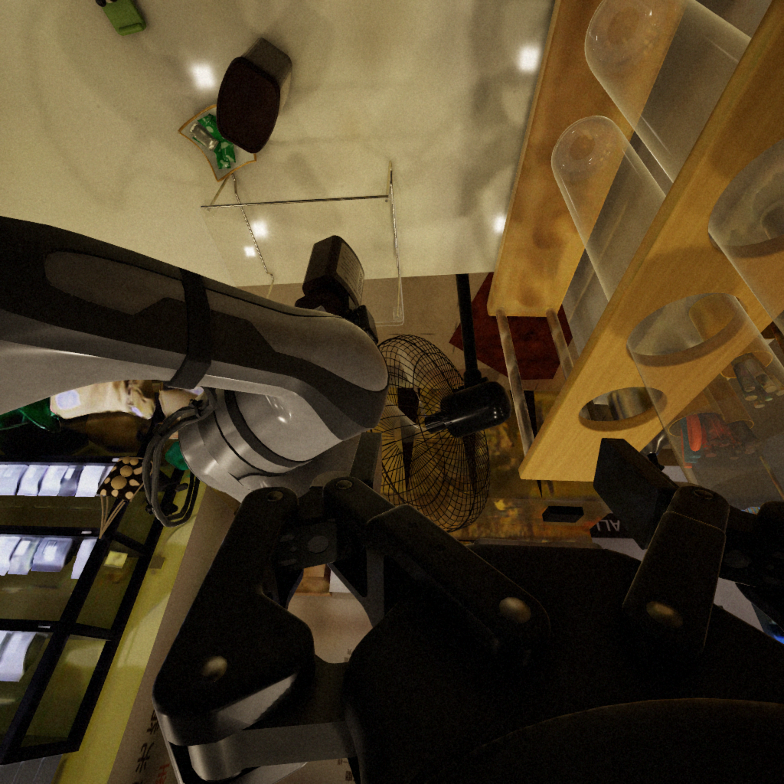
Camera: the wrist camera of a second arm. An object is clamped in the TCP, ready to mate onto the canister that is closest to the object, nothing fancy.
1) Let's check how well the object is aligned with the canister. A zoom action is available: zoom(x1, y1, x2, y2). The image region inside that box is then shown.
zoom(270, 250, 390, 370)
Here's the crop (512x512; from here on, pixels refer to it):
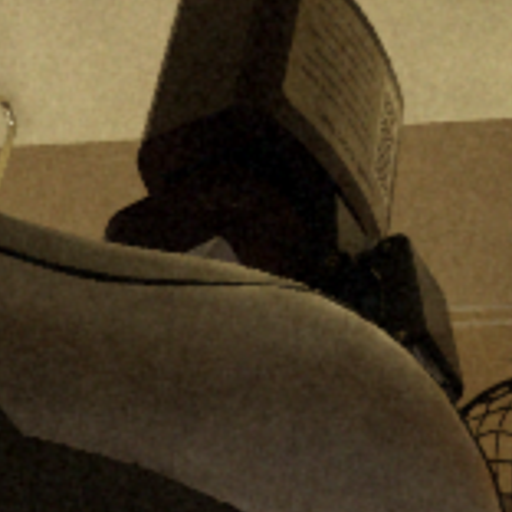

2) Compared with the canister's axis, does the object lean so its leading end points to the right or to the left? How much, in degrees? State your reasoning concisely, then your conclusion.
Leading end at (245, 309)
10 mm back along its center line: (243, 324)
If it were straight, that would be at (241, 330)
The difference has a component of 0.6 px to the right
At about 3.1 px/mm, that's 0.6 / 3.1 = 0.2 mm
Its rear end leans asin(0.2 / 10) = 1° that way, so its leading end points to the left
Answer: left, 1 degree

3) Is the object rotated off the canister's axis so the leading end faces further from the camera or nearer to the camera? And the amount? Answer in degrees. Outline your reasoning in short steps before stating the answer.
If it were straight, the object would be seen about 45° from end-on
It's seen about 30° from end-on
Its rear end leans 45 - 30 = 15° nearer to the camera, so its leading end points further from the camera
Answer: further, 15 degrees

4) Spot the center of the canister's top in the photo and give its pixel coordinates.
(263, 222)

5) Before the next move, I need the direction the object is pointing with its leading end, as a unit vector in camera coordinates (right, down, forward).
[-0.05, -0.63, 0.77]

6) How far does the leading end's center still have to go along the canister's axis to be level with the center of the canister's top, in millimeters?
43.3 mm

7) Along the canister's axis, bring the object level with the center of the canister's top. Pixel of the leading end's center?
(262, 221)

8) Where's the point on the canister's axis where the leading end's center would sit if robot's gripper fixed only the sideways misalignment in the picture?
(246, 309)
